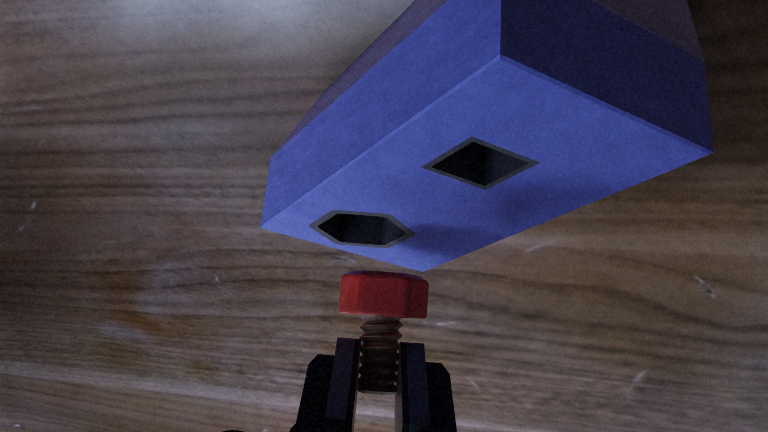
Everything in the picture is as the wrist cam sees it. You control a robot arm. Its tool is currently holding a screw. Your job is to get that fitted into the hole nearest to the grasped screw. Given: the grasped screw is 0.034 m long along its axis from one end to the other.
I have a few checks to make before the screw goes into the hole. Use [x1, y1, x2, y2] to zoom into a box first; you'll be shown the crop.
[250, 112, 570, 432]
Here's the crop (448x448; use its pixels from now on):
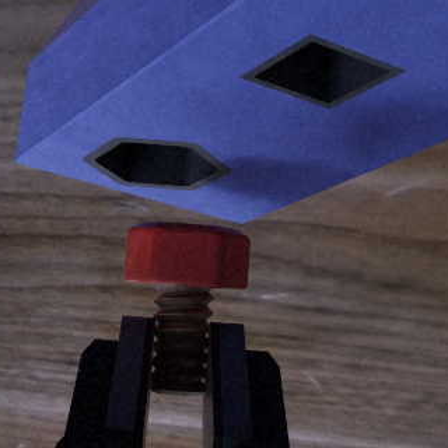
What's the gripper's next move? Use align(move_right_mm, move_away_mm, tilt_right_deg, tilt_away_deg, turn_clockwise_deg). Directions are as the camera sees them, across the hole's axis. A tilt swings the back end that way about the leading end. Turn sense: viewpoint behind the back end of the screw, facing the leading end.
align(-8.0, 3.7, 0, -14, 0)
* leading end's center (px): (189,226)
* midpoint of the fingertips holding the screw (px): (178,378)
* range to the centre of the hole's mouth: 22.3 cm
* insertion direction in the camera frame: [0.07, -0.92, 0.38]
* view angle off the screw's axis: 86.4 degrees
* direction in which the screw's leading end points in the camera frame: [0.08, -0.99, 0.14]
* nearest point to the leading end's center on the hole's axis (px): (150,228)
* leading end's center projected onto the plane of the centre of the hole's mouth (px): (194,162)
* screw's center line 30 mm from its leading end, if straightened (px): (178,373)
